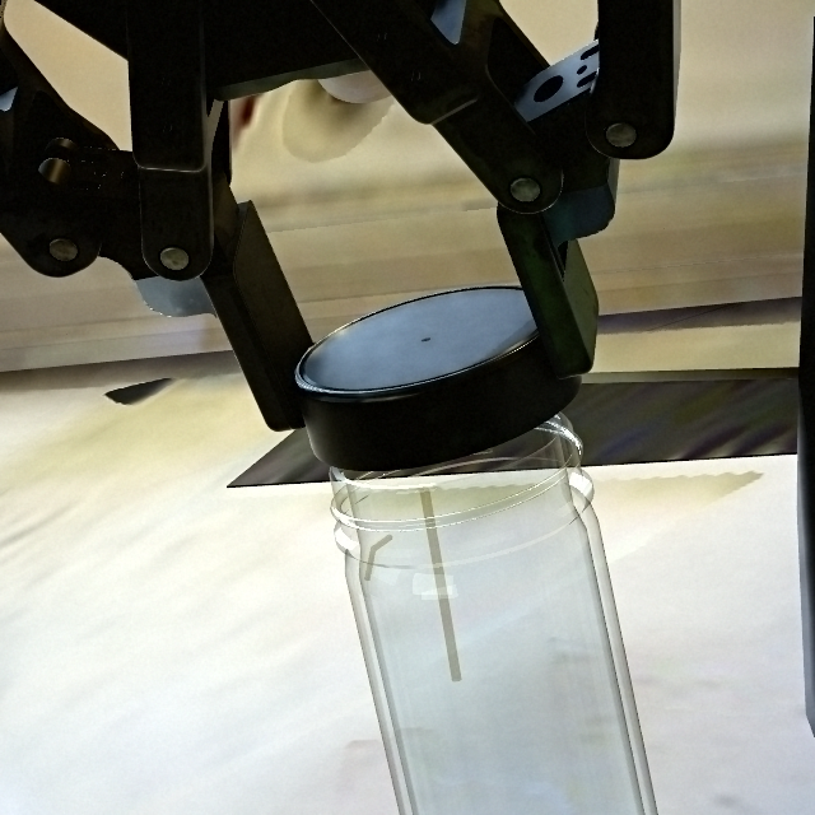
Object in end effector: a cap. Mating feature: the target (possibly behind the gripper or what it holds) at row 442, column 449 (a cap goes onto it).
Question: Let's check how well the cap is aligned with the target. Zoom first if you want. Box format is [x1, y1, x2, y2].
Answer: [280, 130, 760, 610]
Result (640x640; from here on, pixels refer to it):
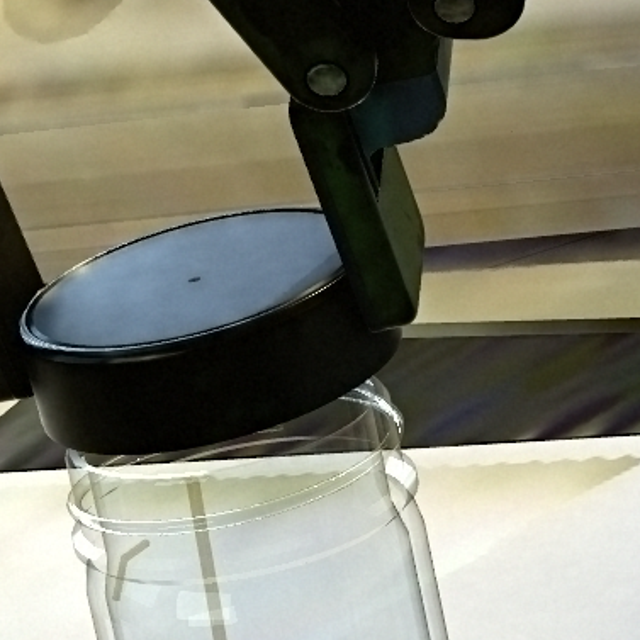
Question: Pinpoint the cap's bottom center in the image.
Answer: x=221, y=375
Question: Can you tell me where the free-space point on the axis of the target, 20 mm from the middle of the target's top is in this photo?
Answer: x=197, y=277
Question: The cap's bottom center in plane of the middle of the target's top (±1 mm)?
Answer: no
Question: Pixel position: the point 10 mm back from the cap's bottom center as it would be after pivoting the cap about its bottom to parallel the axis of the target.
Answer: x=207, y=305
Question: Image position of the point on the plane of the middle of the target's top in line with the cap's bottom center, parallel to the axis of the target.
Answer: x=229, y=416
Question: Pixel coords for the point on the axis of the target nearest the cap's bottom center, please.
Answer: x=217, y=376
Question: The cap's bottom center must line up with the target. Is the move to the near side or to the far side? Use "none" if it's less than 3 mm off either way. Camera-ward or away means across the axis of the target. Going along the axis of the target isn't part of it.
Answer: none
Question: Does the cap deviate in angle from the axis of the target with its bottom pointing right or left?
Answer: right
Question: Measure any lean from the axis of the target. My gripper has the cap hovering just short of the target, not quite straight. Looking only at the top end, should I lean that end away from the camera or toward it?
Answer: Away from the camera.
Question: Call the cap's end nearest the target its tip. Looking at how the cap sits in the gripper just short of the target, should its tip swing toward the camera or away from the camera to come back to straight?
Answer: Its tip should swing 2° toward the camera.
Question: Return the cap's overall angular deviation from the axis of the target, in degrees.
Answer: 5
